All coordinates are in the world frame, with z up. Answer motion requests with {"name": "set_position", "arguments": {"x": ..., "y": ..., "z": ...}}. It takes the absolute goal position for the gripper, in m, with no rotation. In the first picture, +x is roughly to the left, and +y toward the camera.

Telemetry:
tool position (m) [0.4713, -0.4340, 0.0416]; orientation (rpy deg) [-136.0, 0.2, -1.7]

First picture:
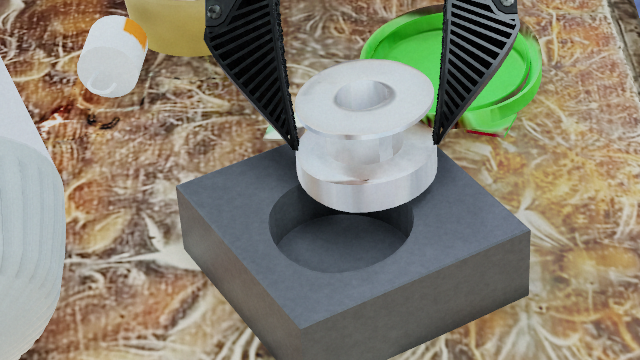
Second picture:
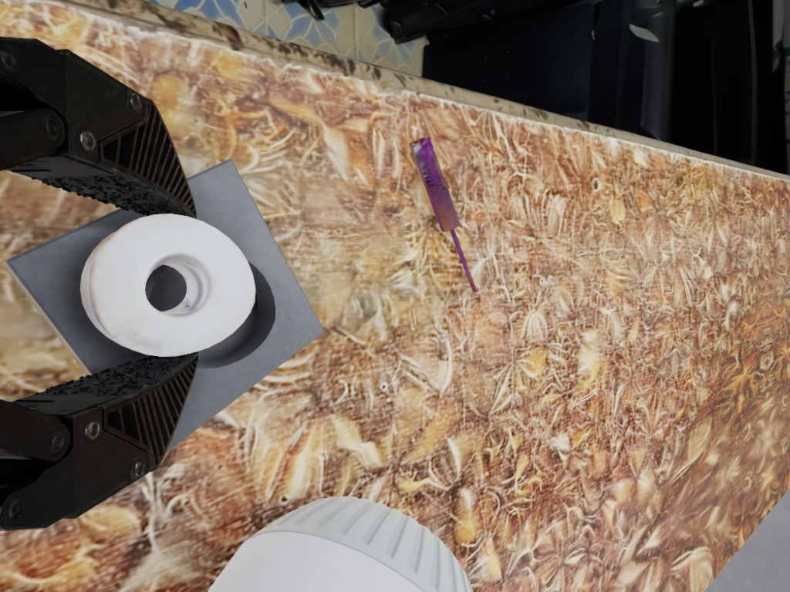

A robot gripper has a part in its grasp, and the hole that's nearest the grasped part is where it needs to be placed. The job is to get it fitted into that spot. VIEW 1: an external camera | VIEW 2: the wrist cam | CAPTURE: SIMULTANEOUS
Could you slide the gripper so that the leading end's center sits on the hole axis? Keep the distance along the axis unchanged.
{"name": "set_position", "arguments": {"x": 0.4815, "y": -0.4107, "z": 0.0416}}
